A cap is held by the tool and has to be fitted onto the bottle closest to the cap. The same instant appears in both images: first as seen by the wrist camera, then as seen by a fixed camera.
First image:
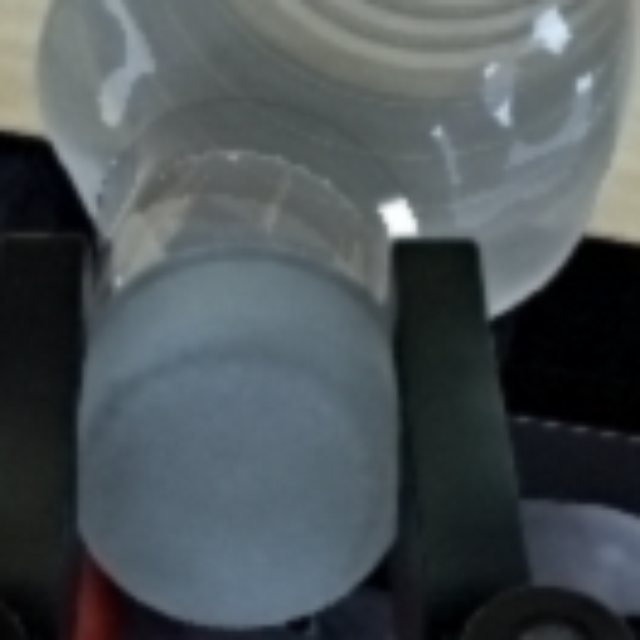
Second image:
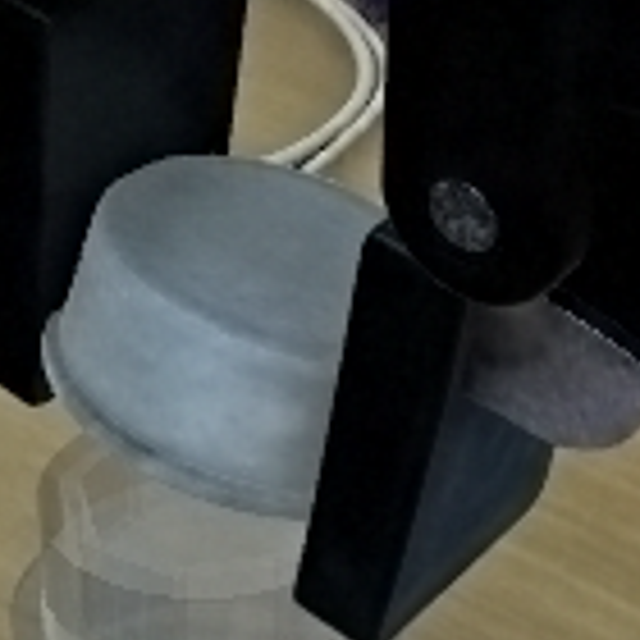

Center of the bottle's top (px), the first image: (227, 322)
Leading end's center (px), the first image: (240, 404)
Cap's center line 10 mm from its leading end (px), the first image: (240, 467)
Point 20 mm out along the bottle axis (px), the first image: (165, 472)
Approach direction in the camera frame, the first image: [0.19, -0.38, 0.90]
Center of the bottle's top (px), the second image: (204, 490)
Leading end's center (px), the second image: (239, 391)
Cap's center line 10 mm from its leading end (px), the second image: (279, 275)
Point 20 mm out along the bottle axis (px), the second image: (196, 256)
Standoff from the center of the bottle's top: 10.3 mm
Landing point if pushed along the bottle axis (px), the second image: (241, 508)
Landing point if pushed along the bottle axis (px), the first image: (268, 330)

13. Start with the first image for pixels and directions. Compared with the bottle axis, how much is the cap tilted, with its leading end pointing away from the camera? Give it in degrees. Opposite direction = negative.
13

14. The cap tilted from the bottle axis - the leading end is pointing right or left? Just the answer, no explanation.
Left

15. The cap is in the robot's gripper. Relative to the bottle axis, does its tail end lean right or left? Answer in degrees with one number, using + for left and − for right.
-10

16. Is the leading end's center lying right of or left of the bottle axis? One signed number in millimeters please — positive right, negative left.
3.5

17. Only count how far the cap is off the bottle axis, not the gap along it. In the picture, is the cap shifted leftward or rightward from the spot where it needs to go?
It's shifted rightward.
